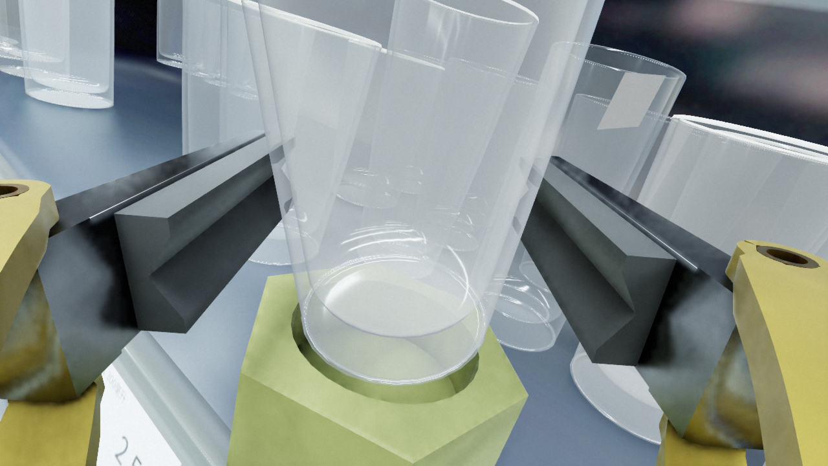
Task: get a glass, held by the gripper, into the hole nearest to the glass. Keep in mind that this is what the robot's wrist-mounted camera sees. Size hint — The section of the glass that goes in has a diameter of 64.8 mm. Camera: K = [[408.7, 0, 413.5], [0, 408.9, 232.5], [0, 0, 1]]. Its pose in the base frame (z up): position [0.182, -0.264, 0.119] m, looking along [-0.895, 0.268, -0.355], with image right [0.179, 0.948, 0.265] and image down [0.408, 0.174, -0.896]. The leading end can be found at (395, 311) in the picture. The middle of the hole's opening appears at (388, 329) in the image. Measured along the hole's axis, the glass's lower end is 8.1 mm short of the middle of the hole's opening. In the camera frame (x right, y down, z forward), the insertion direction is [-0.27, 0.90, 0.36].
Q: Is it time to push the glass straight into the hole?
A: Not yet. Tilt the glass's rear end 9° right and 12° away from the camera, pivoting on its leading end. Move the glass 0.6 mm left. Then slide it straight in.

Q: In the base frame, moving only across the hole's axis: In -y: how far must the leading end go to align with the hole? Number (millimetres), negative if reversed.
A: 0.5

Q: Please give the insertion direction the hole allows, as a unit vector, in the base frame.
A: [0.00, 0.00, -1.00]

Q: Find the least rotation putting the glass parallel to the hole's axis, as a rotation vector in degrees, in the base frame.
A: [-12, -9, 0]
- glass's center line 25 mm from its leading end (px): (400, 252)
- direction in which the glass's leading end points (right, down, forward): [-0.08, 0.84, 0.54]
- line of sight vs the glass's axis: 46°
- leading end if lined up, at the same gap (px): (394, 310)
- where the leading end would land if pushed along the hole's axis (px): (389, 330)
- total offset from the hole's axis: 0.6 mm
